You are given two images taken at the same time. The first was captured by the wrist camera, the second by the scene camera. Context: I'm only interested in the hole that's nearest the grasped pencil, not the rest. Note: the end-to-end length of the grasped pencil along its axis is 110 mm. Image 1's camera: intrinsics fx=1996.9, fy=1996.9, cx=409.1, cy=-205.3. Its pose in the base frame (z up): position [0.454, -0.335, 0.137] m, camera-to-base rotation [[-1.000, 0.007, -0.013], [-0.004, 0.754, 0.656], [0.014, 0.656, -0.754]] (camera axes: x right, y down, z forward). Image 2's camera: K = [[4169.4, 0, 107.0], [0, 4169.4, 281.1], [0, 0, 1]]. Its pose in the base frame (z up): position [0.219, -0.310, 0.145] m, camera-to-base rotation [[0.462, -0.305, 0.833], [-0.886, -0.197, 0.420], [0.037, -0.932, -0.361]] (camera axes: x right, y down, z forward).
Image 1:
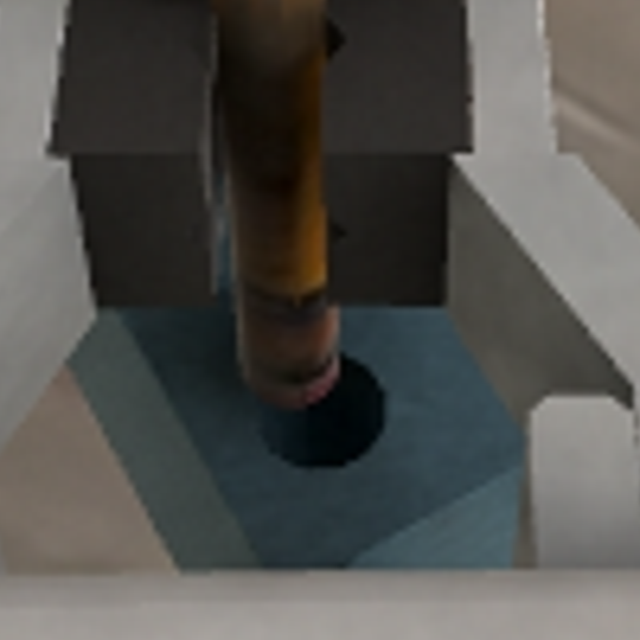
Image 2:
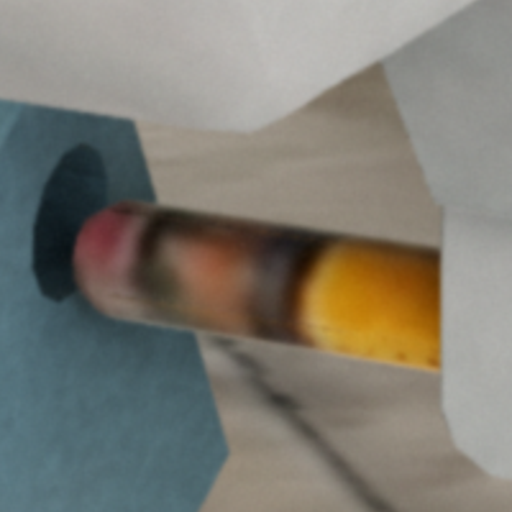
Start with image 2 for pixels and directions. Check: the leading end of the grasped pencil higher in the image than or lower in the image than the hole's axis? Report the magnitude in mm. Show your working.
Leading end at (93, 254), hole at (70, 222)
Gap along the axis ≈ 0.5 mm
Pushed straight in, it lands at (86, 253)
Its miss has a component of 26.1 px toward the bottom of the picture
Scale that way ≈ 14.38 px/mm
Offset = 26.1 / 14.38 = 1.8 mm
=> 1.8 mm lower

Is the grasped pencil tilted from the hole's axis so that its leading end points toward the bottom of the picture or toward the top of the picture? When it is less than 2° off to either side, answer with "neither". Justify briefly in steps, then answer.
Leading end at (93, 254)
20 mm back along its center line: (353, 295)
If it were straight, that would be at (353, 311)
The difference has a component of 15.6 px toward the top of the picture
At about 14.75 px/mm, that's 15.6 / 14.75 = 1.1 mm
Its tail end leans asin(1.1 / 20) = 3° that way, so its leading end points toward the bottom of the picture
=> Down

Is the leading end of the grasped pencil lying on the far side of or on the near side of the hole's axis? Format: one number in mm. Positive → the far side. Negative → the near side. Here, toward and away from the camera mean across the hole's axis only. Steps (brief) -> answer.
Image 2: leading end at (93, 254), hole at (70, 222)
Image 1: leading end at (291, 374), hole at (320, 409)
Let g be the gap along the axis, d the offset away from image 2's camera, and s the offset downward in image 2
s ≈ 1.8 mm
In image 2 it looks 2.0 mm out along the axis: 0.9 g + 0.43 d = 2.0
In image 1 it looks -2.4 mm across the axis (right is positive): -0.9 d + 0.44 s = -2.4
Solving: g = 0.5 mm, d = 3.5 mm
=> +3.5
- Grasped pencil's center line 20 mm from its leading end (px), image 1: (284, 243)
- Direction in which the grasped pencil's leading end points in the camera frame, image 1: [-0.01, 0.71, 0.70]
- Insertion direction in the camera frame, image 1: [0.00, 0.75, 0.66]
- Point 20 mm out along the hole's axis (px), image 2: (333, 279)
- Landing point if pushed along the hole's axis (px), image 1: (291, 378)

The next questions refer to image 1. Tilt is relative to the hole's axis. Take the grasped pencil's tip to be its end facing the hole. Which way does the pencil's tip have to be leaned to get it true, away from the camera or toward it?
Toward

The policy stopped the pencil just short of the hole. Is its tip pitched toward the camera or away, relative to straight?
Its tip is pitched away from the camera.

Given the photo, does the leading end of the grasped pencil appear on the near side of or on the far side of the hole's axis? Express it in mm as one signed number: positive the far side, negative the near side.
+3.2
